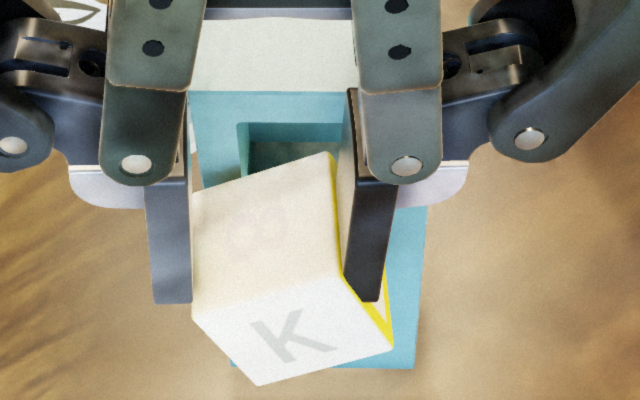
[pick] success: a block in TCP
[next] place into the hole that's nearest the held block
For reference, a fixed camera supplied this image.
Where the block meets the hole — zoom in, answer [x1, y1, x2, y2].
[130, 40, 490, 400]
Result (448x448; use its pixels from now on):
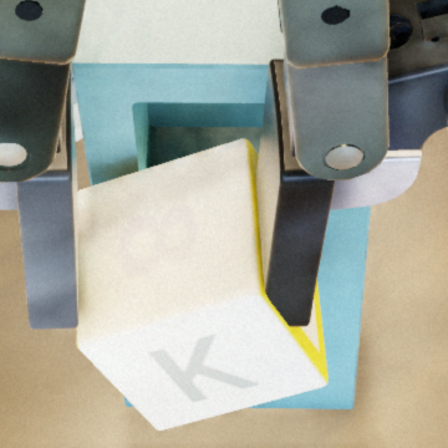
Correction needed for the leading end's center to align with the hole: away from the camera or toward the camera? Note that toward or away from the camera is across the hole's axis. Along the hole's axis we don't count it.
toward
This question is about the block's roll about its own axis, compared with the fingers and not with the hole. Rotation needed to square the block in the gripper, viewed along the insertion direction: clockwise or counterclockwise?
Clockwise
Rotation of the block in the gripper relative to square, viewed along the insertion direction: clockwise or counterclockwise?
Counterclockwise
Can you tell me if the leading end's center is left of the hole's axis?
yes
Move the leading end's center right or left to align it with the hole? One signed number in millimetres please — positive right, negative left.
5.7
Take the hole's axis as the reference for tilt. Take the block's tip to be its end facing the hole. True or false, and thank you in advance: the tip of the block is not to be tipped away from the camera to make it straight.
True
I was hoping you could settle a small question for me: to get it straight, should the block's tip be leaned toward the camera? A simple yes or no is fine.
Yes
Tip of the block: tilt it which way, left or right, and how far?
5° to the right
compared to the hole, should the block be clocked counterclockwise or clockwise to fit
clockwise
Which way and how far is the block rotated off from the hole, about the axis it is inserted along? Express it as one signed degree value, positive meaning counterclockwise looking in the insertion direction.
+22°
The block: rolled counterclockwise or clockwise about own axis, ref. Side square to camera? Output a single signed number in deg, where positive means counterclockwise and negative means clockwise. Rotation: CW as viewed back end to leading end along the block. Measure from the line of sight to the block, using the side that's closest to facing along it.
22
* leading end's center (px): (196, 211)
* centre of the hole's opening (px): (234, 160)
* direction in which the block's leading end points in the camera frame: [-0.06, -0.79, 0.61]
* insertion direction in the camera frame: [0.02, -0.83, 0.56]
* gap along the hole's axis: 3.9 mm
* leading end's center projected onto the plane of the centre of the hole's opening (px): (197, 191)
